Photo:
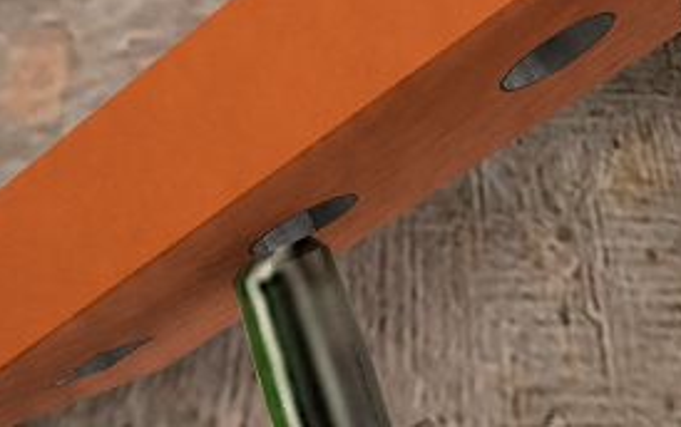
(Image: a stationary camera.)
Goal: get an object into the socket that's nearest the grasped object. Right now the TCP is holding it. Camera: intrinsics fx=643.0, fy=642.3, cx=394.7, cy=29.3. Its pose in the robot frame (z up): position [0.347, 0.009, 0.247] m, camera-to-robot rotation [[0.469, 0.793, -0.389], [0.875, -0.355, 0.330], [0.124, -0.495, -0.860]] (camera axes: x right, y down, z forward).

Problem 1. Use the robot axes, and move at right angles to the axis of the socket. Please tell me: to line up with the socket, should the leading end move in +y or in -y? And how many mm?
7.6 mm +y

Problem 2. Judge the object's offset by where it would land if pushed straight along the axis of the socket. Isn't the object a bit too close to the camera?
Yes

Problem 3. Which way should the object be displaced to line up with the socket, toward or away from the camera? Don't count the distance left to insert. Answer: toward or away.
away

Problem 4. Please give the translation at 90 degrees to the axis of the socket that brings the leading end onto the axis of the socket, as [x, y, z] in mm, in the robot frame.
[0.0, 7.6, -8.4]

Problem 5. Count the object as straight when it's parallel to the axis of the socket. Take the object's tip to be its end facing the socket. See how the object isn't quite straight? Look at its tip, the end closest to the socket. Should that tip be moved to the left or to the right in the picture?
Left

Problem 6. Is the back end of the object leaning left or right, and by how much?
Left, 5°

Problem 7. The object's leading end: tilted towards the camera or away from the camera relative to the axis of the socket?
towards

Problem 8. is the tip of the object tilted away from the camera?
no

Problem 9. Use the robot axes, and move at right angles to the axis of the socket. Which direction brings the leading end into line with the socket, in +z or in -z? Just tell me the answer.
-z

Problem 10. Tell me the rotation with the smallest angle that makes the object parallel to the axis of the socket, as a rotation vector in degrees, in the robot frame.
[0, -11, 4]
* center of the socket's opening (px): (304, 225)
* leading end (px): (276, 248)
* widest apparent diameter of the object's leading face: 89 px
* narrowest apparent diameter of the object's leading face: 2 px
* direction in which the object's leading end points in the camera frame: [-0.37, -0.90, 0.24]
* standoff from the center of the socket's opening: 3.5 mm
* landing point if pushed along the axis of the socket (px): (269, 232)
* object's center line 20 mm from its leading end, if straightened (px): (319, 349)
